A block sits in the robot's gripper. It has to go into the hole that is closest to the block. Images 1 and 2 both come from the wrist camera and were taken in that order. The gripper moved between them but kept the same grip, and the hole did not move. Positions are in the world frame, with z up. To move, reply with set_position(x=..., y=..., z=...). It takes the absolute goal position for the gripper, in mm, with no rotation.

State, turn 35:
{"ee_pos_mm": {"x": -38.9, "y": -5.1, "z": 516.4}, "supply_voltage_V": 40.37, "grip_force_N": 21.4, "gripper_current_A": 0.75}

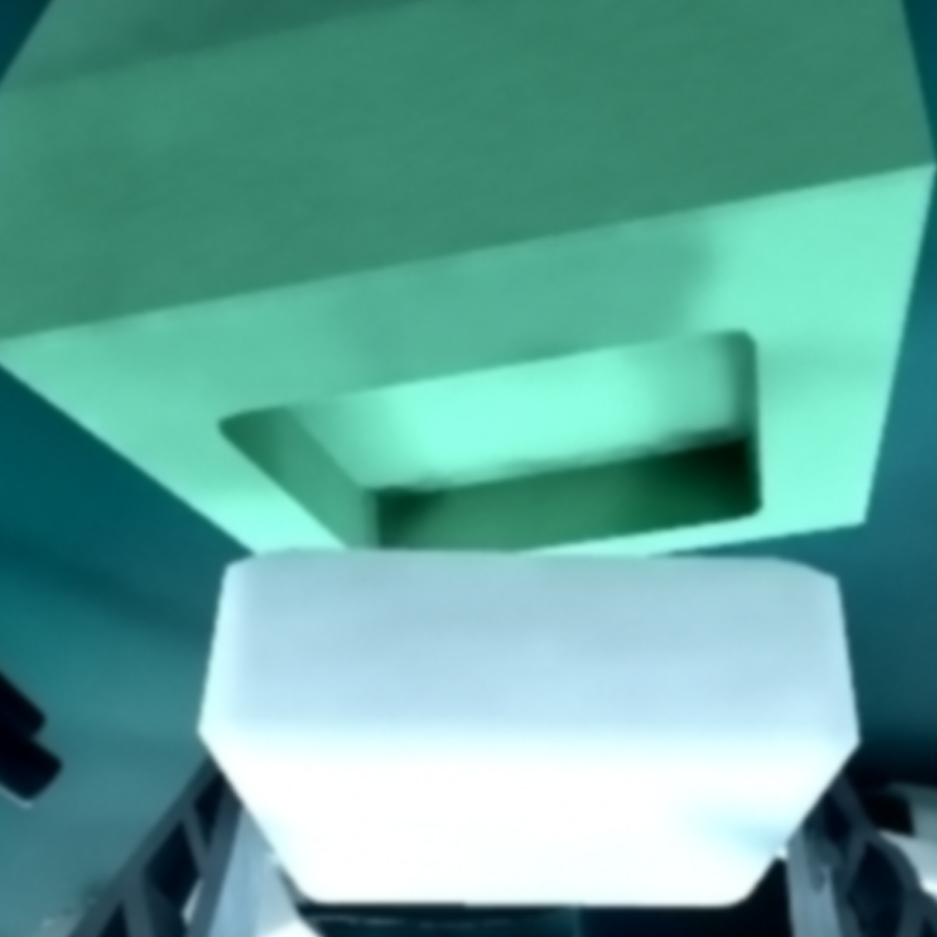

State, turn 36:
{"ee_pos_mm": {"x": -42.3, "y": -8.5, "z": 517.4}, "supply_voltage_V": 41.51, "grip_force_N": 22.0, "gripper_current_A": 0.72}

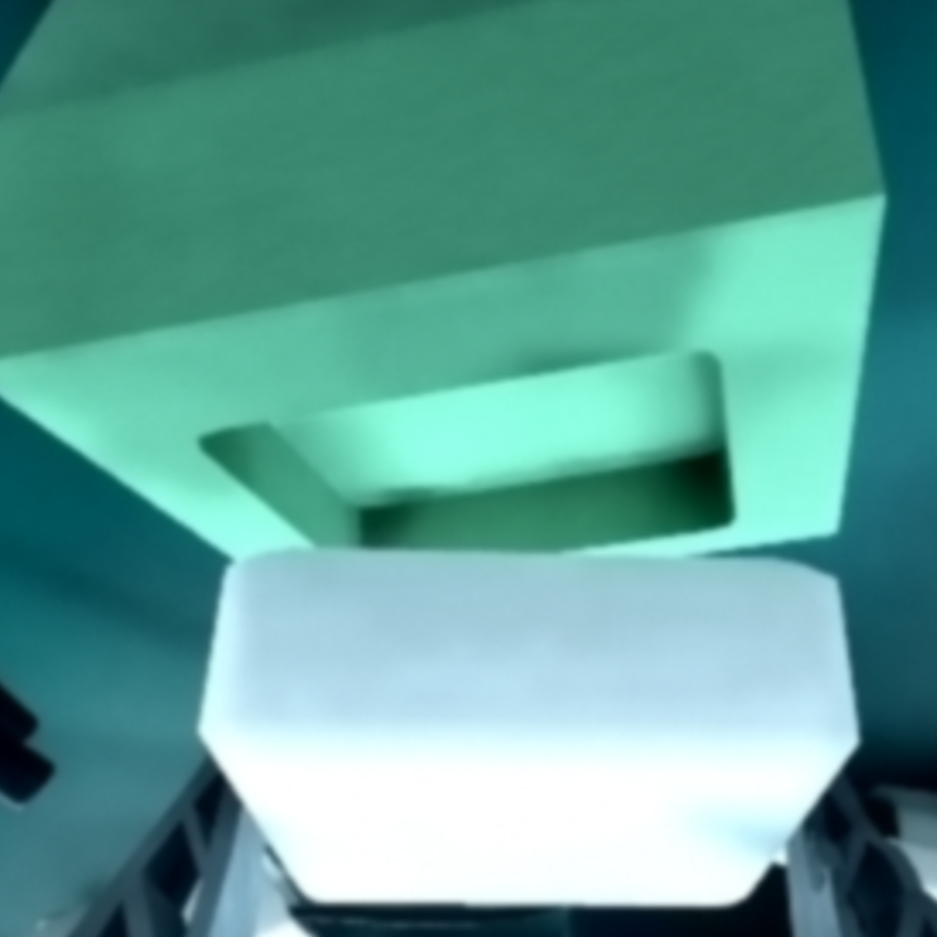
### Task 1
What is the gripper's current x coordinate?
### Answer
-42.3 mm
